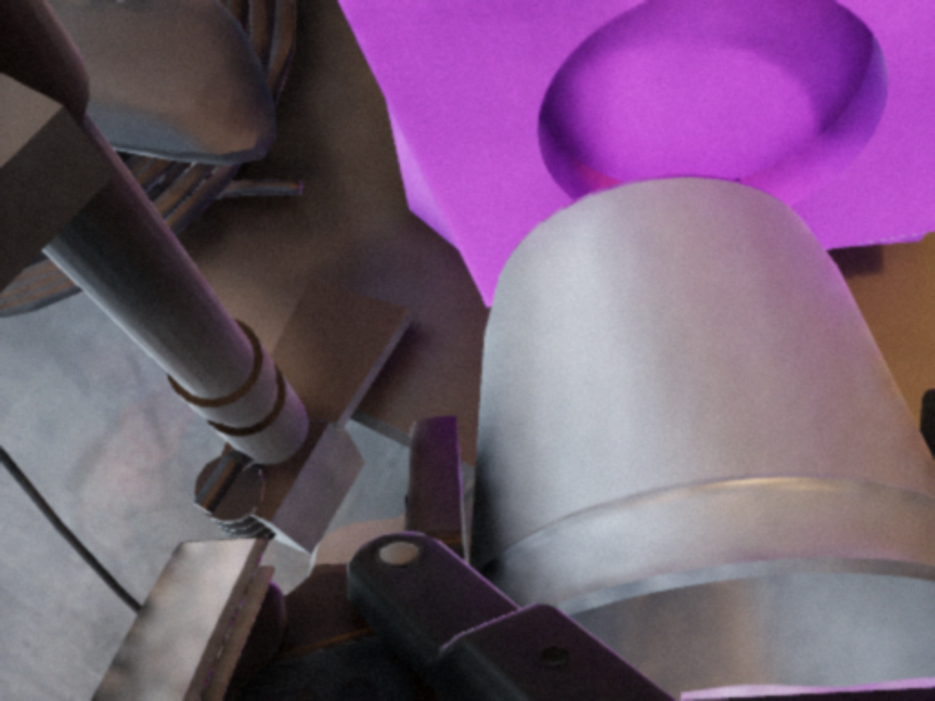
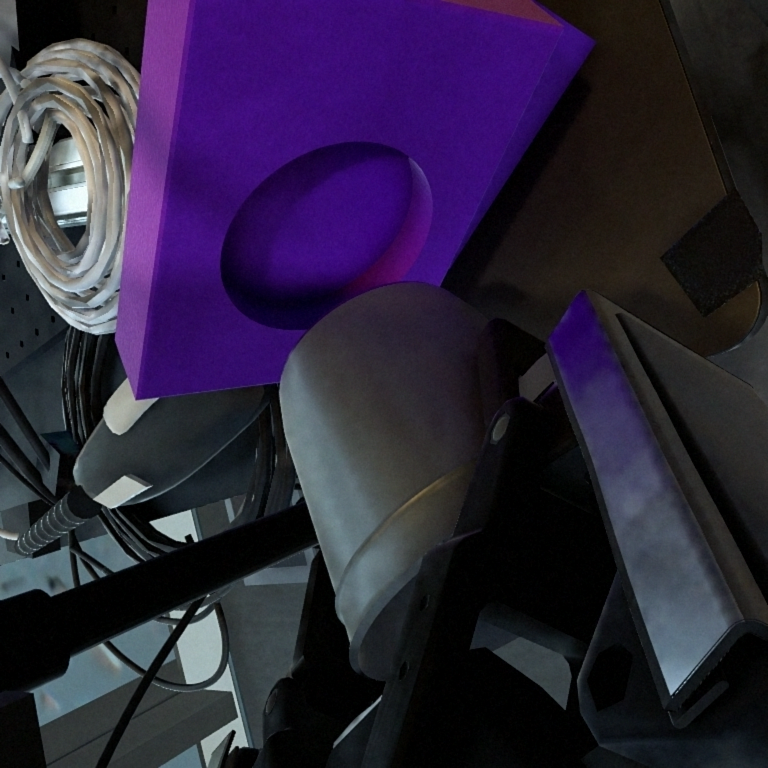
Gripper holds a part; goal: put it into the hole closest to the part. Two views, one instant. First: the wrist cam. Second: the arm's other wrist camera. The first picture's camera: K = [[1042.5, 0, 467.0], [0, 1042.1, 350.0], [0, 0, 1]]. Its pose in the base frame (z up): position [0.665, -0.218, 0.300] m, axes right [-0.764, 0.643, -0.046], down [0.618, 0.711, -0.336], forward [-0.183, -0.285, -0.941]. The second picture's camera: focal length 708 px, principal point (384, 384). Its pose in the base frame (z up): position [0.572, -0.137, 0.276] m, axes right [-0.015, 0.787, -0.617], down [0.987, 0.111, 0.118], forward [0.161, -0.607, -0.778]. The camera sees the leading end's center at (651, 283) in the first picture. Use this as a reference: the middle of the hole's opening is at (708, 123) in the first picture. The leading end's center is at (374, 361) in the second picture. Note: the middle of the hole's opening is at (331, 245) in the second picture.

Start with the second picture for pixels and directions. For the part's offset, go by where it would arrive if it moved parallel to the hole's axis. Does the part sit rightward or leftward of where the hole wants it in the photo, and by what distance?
Leftward, 7.2 mm
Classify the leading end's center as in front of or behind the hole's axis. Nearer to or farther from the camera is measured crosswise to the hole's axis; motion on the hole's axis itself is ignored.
behind
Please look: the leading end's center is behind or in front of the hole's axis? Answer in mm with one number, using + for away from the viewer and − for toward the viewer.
12.8
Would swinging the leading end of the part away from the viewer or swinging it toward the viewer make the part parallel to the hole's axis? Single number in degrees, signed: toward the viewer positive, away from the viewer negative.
4
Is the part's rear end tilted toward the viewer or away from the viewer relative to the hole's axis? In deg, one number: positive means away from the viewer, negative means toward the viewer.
-4
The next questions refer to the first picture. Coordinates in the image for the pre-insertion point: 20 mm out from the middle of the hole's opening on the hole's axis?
(721, 202)
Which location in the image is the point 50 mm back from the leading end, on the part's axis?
(701, 536)
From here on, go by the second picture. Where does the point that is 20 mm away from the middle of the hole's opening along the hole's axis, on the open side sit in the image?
(361, 291)
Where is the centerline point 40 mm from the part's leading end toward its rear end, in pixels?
(443, 471)
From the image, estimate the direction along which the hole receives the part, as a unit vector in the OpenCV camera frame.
[-0.44, -0.72, 0.54]
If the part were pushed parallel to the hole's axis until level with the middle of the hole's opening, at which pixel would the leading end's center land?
(327, 284)
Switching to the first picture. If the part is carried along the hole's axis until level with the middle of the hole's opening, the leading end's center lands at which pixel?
(636, 148)
